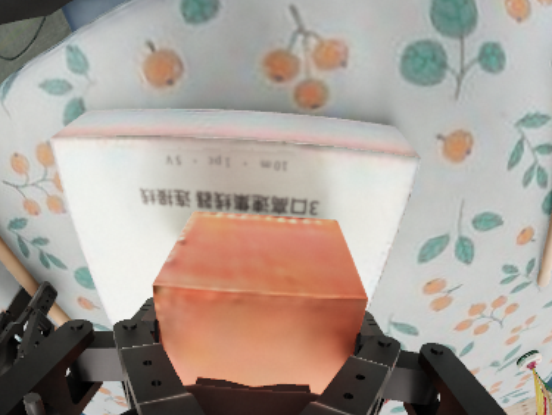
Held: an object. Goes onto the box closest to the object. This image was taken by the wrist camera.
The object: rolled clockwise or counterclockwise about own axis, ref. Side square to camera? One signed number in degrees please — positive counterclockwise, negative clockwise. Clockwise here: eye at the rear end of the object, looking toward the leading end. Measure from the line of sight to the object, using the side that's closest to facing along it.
0
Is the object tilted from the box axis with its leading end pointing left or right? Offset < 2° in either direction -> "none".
none
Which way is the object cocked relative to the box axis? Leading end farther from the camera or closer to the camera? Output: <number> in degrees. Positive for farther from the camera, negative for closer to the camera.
12
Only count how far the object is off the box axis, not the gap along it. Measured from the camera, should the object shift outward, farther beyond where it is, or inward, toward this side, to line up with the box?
Outward
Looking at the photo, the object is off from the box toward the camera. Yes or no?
Yes
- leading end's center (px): (262, 272)
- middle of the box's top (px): (225, 265)
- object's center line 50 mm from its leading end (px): (257, 335)
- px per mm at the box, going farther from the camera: 1.2
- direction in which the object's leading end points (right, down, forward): [0.05, -0.43, 0.90]
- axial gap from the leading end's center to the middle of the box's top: 21 mm
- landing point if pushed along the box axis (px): (263, 247)
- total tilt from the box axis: 12°
